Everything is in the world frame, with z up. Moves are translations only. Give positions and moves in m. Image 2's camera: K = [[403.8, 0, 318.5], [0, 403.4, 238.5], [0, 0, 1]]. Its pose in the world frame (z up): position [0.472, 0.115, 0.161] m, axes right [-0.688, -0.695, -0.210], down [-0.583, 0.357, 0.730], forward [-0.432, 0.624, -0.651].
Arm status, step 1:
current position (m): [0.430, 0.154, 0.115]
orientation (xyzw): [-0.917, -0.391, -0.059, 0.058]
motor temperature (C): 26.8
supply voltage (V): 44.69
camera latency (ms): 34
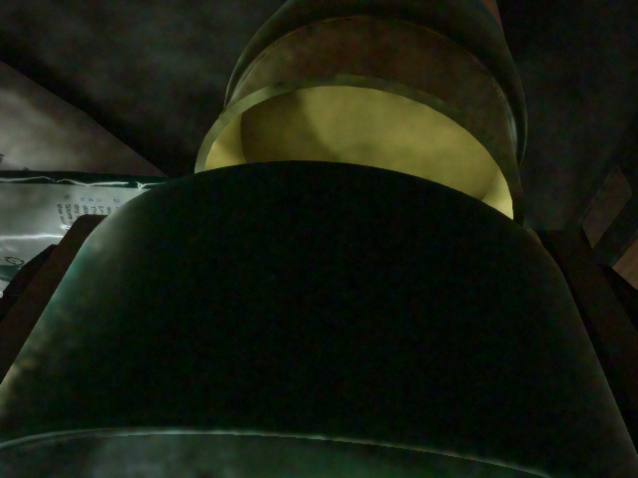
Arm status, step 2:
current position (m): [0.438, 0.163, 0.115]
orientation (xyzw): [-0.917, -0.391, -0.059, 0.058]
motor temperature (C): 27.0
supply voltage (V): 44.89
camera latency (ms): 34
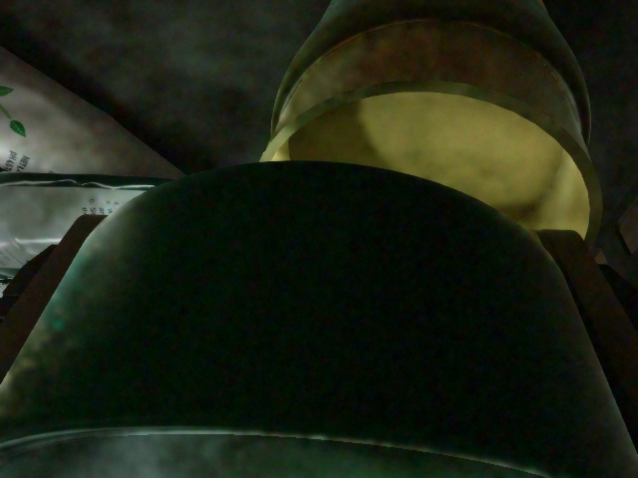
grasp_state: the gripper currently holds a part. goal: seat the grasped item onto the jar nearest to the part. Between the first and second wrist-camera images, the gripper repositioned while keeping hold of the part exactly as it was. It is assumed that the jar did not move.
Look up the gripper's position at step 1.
[0.430, 0.154, 0.115]

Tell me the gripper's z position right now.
0.115 m

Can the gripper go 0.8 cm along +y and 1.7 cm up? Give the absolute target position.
[0.438, 0.171, 0.132]
